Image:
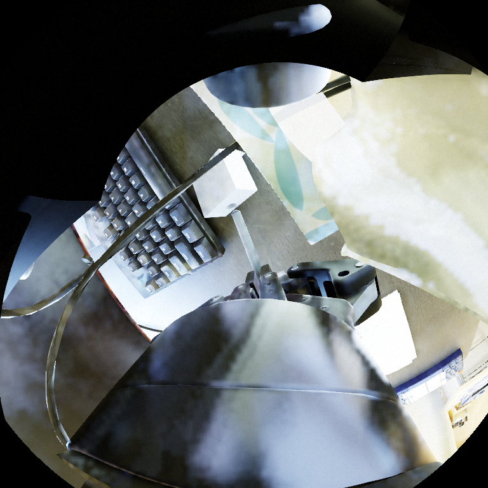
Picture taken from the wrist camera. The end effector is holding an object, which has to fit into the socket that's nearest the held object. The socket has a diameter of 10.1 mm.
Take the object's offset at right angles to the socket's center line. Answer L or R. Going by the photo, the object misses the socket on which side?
R
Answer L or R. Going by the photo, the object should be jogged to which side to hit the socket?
L
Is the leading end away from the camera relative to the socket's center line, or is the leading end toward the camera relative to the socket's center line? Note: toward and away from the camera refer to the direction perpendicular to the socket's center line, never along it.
away
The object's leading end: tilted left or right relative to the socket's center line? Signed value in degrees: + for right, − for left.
1
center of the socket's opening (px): (231, 206)
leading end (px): (234, 210)
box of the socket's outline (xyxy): [225, 203, 236, 209]
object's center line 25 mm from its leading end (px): (244, 234)
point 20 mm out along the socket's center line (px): (239, 226)
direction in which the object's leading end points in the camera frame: [-0.36, -0.92, 0.17]
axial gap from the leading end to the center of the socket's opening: 1.8 mm
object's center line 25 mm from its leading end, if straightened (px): (244, 234)
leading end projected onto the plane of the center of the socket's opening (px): (234, 208)
